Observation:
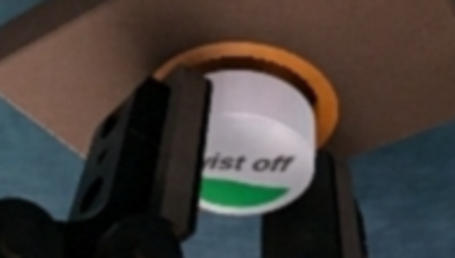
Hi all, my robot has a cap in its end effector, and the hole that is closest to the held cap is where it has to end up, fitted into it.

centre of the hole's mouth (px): (240, 113)
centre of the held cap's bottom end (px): (239, 125)
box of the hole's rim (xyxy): [161, 56, 320, 162]
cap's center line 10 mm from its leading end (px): (237, 160)
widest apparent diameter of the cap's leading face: 150 px
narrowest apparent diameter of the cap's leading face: 103 px
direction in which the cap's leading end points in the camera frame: [0.01, -0.64, 0.77]
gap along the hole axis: 3.5 mm
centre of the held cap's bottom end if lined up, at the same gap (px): (240, 125)
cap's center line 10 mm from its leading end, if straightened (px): (237, 162)
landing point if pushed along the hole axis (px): (240, 113)

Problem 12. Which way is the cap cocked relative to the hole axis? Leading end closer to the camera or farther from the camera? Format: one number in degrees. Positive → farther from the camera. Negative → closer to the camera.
+3

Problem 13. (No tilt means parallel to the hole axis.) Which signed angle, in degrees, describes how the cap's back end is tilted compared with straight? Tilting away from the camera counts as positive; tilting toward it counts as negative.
-3°

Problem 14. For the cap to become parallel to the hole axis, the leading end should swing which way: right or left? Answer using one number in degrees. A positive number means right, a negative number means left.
0
